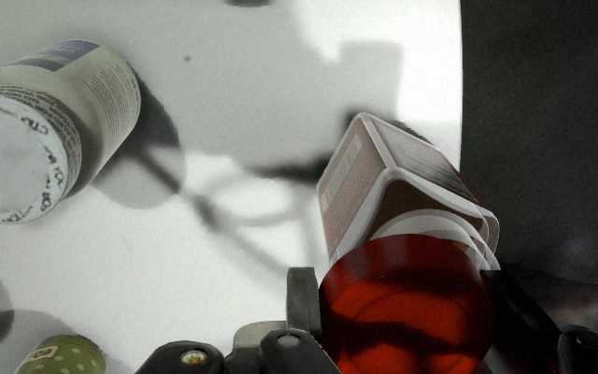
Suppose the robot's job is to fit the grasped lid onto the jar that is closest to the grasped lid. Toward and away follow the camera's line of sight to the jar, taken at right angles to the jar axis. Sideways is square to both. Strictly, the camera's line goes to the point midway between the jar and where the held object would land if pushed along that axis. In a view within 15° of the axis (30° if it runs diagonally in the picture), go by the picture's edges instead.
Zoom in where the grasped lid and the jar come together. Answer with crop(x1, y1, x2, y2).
crop(190, 14, 550, 374)
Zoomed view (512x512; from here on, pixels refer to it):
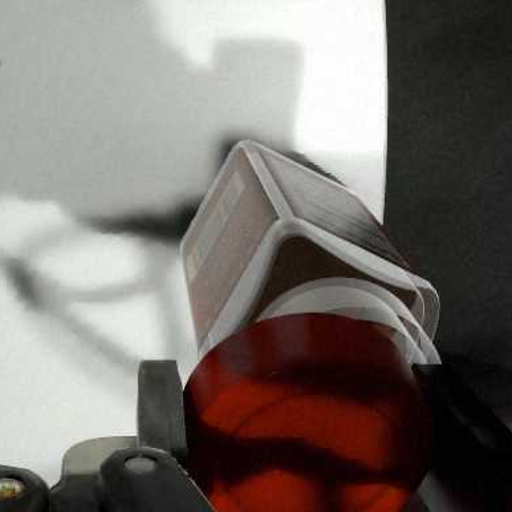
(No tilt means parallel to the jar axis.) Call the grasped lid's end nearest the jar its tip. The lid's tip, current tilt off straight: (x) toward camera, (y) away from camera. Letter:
x
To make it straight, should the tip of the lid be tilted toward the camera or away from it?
The tip should be tilted 9° away from the camera.
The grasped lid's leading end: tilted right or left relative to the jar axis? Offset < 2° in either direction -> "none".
Right
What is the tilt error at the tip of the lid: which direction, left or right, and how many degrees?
Right, 4°
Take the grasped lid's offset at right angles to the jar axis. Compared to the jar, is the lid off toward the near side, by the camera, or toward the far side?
Toward the near side, 6.4 mm.
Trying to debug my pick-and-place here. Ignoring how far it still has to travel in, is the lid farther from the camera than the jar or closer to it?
Closer
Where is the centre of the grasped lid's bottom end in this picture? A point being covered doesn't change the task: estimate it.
(296, 409)
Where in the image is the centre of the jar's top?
(348, 396)
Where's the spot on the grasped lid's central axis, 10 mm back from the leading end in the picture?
(306, 446)
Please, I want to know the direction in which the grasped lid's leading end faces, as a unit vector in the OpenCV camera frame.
[-0.03, -0.50, 0.86]
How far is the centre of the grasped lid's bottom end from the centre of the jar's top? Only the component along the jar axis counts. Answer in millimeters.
7.8 mm
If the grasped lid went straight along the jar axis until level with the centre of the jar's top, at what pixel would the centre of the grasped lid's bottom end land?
(289, 388)
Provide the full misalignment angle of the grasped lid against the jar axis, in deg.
10°
